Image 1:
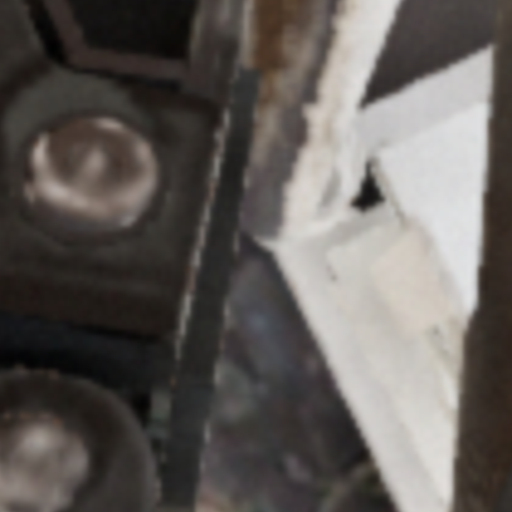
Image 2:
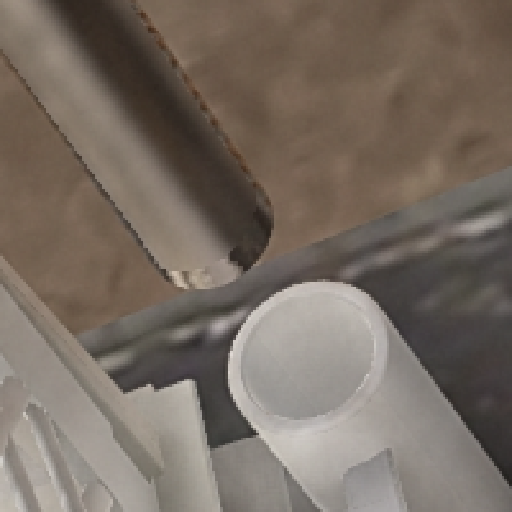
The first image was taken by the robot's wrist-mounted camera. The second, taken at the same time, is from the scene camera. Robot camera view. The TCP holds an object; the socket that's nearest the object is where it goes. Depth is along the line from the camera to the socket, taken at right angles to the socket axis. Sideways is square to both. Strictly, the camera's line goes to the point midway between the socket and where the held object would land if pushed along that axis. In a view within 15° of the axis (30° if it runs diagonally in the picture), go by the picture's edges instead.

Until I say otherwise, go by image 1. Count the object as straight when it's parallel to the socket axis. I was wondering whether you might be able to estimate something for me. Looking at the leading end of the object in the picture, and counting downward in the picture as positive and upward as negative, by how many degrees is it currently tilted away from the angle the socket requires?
+2°

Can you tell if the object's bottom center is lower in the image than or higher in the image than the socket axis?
Lower

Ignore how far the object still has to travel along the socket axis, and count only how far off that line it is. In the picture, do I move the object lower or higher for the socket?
Move it higher in the picture.

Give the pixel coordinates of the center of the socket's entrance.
(303, 163)

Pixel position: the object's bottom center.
(270, 190)

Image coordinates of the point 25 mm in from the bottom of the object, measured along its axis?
(276, 163)

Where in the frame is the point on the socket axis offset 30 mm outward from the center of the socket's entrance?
(313, 136)

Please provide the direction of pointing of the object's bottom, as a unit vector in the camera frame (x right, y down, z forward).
[-0.02, 0.19, 0.98]

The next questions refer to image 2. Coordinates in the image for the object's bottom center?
(209, 229)

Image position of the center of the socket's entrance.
(307, 355)

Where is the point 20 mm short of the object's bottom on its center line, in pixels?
(152, 147)

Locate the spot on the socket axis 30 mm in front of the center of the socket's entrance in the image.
(216, 237)

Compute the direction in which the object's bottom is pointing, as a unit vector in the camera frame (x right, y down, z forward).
[0.32, 0.45, 0.83]

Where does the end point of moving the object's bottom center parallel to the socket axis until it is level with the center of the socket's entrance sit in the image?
(267, 304)

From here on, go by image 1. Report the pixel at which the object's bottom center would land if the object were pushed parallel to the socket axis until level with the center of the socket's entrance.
(266, 204)

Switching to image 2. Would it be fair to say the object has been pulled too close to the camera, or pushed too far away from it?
pushed

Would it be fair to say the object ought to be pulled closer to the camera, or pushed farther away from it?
pulled
